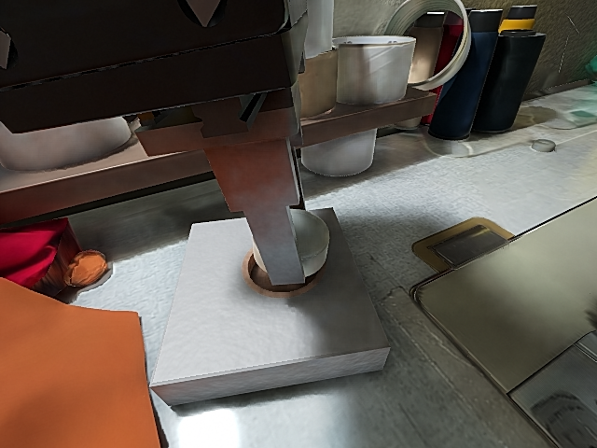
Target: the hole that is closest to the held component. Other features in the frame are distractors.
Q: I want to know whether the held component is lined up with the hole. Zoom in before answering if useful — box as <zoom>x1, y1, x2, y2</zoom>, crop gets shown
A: <zoom>250, 150, 430, 330</zoom>
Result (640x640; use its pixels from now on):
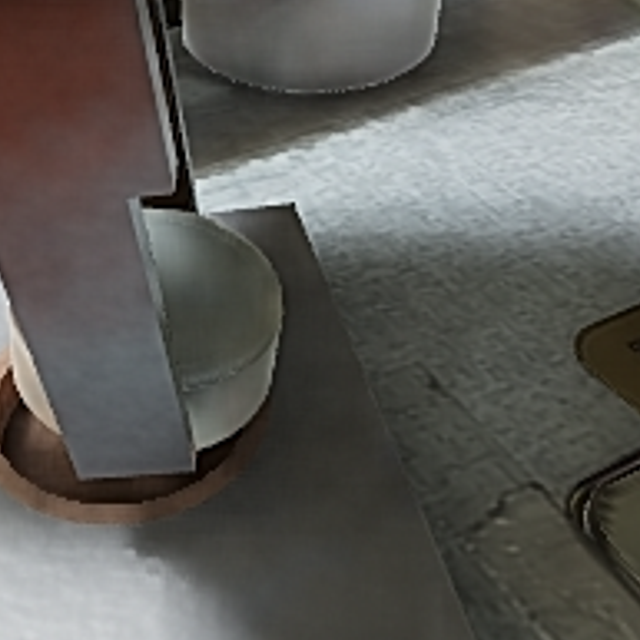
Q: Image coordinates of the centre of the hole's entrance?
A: (120, 398)
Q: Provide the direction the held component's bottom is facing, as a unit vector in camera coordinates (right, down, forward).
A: [-0.06, 0.77, 0.63]
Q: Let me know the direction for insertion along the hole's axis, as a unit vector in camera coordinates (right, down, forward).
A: [0.04, 0.77, 0.63]
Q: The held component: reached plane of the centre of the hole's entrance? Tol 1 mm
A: no
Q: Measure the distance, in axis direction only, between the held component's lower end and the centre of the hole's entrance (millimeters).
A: 9.2
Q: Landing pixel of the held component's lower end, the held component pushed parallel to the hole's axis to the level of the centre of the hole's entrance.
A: (146, 398)
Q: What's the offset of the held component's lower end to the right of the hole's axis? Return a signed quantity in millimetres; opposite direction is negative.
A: +4.2
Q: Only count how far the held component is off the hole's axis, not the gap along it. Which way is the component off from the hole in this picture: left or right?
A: right
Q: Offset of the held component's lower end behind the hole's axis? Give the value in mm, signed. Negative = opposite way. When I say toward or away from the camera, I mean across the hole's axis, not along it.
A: -0.6
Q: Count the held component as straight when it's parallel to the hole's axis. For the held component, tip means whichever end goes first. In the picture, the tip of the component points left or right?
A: left
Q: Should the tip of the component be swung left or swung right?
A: It should be swung right.
